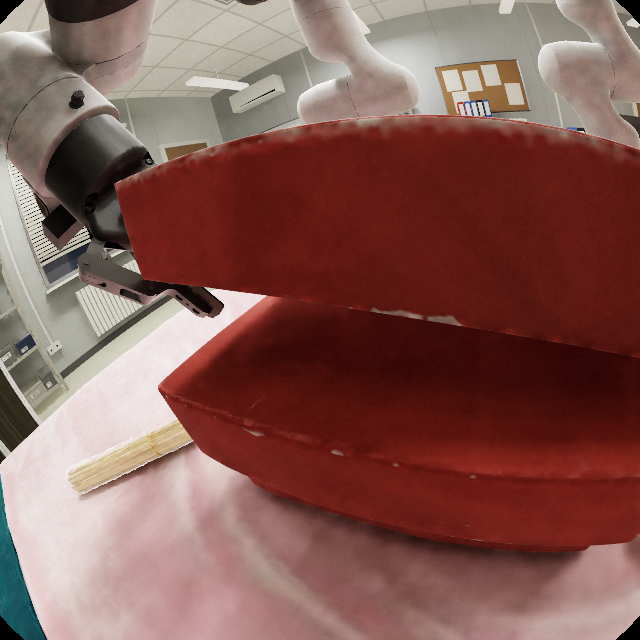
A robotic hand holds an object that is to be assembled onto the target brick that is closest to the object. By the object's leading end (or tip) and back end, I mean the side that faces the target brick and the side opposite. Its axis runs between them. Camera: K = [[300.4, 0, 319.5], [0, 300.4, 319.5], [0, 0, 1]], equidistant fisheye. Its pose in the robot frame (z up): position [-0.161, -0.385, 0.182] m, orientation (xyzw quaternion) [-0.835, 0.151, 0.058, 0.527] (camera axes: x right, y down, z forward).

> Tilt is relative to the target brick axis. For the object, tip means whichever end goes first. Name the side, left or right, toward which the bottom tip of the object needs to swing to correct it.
right
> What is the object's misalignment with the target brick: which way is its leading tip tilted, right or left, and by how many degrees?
Left, 9 degrees
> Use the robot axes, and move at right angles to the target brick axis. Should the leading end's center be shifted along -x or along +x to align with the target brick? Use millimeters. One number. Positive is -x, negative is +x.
+13.5
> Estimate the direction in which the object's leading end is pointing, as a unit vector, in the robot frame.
[-0.13, 0.12, -0.98]
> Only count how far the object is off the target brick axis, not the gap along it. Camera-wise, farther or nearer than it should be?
Farther
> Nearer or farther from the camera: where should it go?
nearer
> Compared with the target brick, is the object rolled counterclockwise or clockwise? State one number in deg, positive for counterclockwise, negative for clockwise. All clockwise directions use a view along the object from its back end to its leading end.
0
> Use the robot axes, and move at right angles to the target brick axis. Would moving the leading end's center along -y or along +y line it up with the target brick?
-y
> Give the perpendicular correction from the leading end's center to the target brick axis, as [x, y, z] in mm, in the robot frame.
[-13.5, -16.1, 0.0]
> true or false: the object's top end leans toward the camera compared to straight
true
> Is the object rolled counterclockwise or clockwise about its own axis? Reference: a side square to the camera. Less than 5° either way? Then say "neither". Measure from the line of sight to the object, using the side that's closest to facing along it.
Clockwise
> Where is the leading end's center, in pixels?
(397, 250)
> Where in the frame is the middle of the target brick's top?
(397, 340)
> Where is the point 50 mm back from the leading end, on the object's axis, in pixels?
(393, 137)
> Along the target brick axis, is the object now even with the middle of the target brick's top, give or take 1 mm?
No
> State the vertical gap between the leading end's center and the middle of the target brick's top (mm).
34.9 mm
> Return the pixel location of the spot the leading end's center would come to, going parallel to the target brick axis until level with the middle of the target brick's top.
(408, 317)
